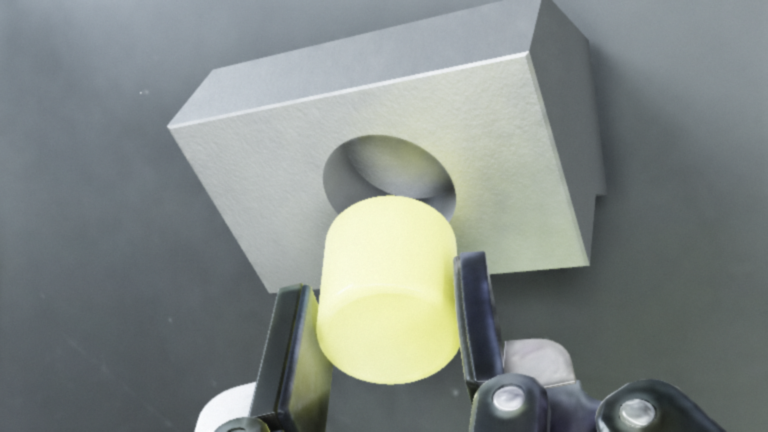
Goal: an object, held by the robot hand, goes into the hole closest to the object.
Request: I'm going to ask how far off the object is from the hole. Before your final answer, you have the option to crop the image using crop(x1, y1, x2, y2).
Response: crop(200, 100, 530, 430)
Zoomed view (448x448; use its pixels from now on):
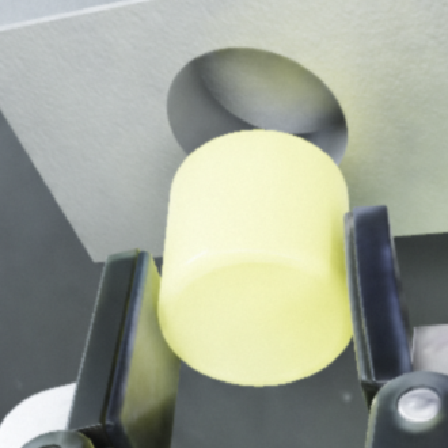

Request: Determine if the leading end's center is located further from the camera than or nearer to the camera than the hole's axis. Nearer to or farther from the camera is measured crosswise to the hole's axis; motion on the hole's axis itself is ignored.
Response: further

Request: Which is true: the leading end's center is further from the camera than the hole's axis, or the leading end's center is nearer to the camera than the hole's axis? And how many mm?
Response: 9 mm further

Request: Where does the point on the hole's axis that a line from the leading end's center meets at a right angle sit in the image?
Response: (243, 154)

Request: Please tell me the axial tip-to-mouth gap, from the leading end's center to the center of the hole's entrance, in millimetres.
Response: 8

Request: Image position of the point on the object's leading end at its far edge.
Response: (236, 263)

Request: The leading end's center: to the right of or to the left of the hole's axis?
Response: right

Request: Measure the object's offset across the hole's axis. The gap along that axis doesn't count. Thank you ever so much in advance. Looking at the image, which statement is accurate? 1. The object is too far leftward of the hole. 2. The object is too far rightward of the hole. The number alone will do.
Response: 2

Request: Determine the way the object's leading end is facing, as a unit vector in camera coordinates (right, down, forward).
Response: [0.02, -0.61, 0.80]

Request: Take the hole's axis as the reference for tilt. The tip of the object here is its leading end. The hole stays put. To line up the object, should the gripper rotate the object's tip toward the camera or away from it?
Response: Rotate the tip 8° toward the camera.

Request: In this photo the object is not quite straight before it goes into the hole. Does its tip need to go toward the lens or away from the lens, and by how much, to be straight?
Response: Toward the lens, 8°

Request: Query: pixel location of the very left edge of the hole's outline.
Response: (168, 91)

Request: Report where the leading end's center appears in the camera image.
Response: (259, 201)

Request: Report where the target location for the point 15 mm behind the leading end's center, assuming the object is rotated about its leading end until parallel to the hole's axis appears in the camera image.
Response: (236, 262)

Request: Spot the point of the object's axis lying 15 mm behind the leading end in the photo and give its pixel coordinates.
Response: (258, 260)

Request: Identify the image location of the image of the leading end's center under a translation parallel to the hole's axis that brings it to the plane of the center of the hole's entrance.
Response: (270, 171)
